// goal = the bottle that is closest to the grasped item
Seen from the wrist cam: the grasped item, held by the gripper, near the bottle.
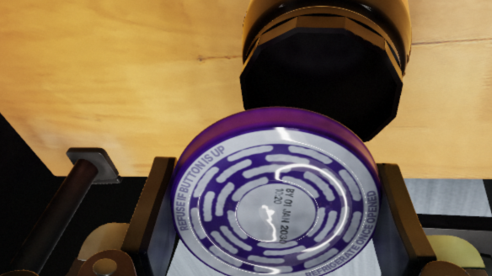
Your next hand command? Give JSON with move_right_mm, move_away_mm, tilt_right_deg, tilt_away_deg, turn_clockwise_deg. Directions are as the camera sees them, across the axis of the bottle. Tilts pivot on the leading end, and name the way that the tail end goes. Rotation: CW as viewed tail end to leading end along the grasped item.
{"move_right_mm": 9.4, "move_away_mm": -10.9, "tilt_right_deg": -9, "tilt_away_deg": 14, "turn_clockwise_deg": 0}

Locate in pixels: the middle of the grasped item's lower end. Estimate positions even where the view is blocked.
x=275, y=196

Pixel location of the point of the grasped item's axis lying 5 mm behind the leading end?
x=275, y=206

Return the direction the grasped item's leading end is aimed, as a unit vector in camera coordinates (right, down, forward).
[0.00, -0.53, 0.85]

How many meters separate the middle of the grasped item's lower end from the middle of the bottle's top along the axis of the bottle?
0.0391 m

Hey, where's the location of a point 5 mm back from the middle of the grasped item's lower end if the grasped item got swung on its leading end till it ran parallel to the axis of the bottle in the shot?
x=273, y=209

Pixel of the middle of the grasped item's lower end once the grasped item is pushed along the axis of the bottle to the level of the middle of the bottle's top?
x=290, y=115
